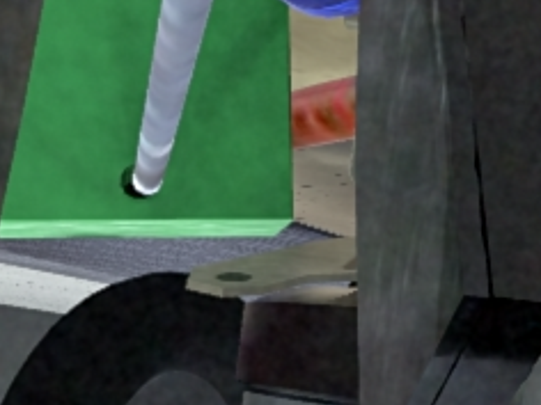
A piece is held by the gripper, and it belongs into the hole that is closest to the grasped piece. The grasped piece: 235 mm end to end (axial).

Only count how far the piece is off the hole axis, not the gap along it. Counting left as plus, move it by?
2 mm
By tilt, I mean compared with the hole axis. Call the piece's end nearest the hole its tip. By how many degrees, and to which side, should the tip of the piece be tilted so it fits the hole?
3° to the right
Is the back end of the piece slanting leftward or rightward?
It slants rightward.
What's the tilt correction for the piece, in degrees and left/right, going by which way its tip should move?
3° right
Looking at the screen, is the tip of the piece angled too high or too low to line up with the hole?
Too low
